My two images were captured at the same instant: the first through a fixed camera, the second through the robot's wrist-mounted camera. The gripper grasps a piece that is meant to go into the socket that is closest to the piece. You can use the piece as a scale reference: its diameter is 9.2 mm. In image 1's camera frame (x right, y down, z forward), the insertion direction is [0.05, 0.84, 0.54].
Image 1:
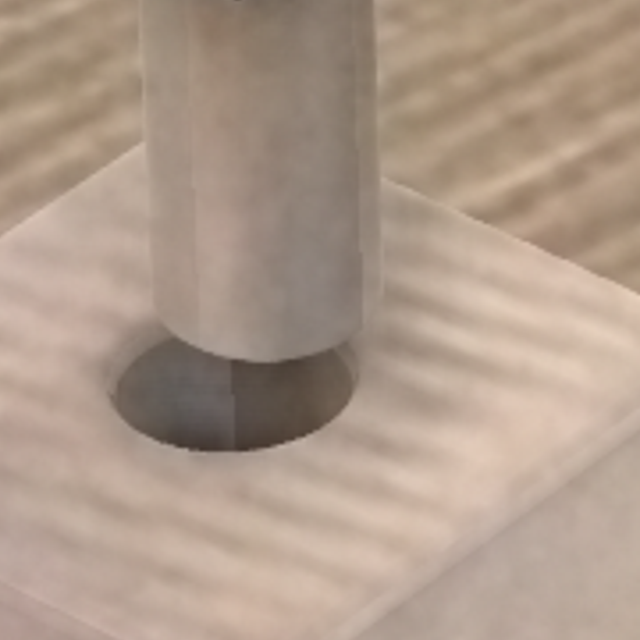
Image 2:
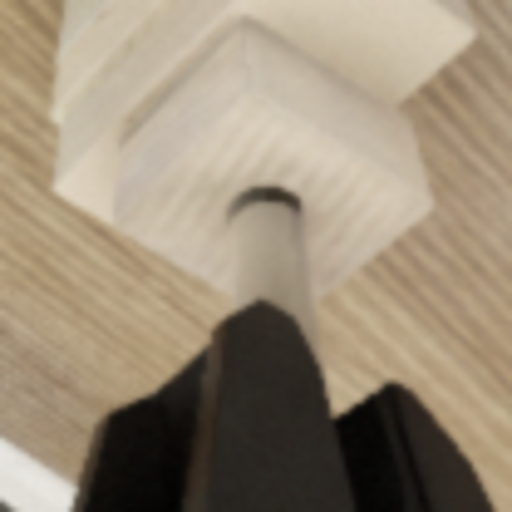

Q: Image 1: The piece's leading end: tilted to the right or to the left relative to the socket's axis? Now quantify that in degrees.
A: 1° left

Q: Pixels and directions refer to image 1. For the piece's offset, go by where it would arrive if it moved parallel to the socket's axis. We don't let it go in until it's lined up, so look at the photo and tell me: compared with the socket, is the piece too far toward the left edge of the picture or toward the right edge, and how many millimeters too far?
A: Toward the right edge, 2 mm

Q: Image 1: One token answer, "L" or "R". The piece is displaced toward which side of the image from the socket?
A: R

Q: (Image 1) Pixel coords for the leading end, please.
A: (268, 298)

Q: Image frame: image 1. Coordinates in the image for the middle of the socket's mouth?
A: (233, 373)

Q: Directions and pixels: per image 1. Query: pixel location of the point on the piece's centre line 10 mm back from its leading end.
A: (259, 90)

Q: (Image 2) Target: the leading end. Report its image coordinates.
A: (266, 227)

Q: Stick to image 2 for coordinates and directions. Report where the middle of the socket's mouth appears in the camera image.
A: (266, 216)

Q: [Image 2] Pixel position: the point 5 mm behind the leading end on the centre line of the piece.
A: (269, 258)

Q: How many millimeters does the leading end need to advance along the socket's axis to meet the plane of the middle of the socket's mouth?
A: 3 mm

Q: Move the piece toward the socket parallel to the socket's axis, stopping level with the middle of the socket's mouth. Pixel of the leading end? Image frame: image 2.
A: (264, 207)

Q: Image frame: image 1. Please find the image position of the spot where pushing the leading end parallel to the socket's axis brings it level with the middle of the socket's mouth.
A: (272, 369)
